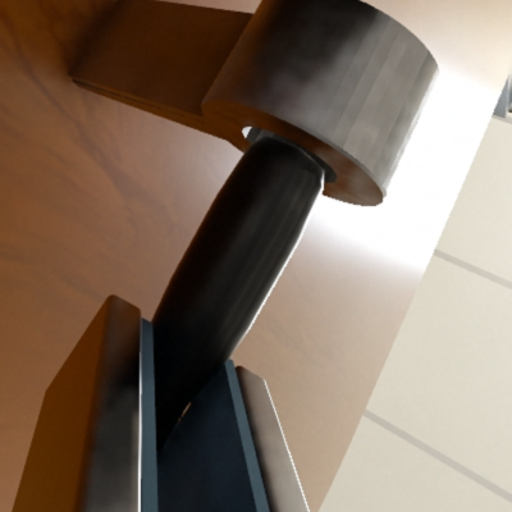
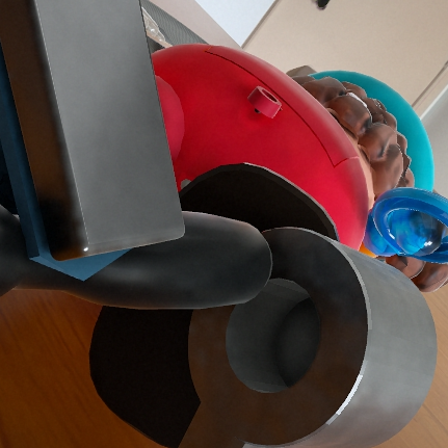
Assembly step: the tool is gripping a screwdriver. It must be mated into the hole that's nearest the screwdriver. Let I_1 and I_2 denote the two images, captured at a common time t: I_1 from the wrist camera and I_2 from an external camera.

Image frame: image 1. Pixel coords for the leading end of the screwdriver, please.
(297, 146)

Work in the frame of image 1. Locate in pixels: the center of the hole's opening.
(289, 155)

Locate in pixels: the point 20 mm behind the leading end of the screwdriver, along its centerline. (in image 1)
(238, 252)

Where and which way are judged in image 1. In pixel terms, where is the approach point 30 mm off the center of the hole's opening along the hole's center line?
(212, 303)

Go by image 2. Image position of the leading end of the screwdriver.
(248, 263)

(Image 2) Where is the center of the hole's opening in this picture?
(271, 335)

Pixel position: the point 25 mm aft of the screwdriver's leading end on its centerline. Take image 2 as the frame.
(156, 259)

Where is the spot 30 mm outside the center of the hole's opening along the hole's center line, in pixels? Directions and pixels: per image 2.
(152, 306)

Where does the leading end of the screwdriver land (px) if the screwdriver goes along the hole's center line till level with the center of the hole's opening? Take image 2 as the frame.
(253, 265)

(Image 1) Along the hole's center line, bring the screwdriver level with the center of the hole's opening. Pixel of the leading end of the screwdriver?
(301, 139)

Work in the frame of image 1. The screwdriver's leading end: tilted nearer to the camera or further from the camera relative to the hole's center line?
Nearer

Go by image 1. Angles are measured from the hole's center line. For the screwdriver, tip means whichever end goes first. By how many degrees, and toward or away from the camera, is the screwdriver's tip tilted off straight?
11 degrees, toward the camera.

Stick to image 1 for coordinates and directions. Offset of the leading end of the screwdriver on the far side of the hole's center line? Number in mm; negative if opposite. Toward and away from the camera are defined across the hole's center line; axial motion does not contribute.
-13.7

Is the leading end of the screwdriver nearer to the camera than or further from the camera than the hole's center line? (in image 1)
Nearer

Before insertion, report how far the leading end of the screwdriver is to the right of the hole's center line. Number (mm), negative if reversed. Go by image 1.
0.6

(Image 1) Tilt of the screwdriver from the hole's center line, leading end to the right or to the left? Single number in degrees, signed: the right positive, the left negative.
2

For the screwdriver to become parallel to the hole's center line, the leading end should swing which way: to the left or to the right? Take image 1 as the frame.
Left

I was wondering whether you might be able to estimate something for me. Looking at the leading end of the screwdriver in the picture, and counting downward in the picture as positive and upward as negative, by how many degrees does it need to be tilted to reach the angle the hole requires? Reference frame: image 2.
+10°

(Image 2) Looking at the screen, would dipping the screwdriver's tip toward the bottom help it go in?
Yes

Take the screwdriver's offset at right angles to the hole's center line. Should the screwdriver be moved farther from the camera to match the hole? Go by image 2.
No

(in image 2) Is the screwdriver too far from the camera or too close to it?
Too far from the camera, by 8.2 mm.
